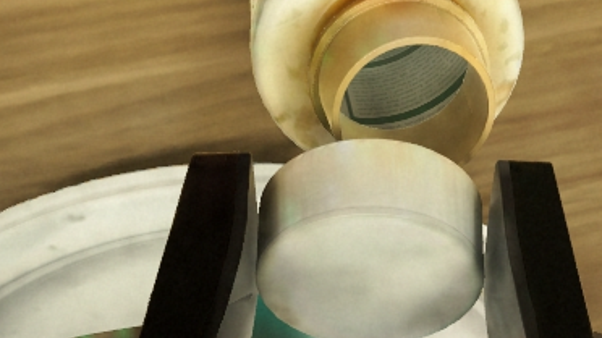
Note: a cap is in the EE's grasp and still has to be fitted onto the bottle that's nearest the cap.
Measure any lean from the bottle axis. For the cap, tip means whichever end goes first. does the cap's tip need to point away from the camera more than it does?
yes
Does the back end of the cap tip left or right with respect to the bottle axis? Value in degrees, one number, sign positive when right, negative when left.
-11.8
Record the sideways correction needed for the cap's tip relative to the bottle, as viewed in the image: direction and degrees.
Left, 11.8°
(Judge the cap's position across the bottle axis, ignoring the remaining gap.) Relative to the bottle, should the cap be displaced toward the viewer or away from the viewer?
Toward the viewer
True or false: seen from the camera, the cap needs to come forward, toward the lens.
True
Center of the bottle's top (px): (415, 114)
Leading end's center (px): (371, 211)
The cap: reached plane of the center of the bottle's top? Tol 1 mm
No
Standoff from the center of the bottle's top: 10.1 mm
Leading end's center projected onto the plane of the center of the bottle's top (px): (361, 171)
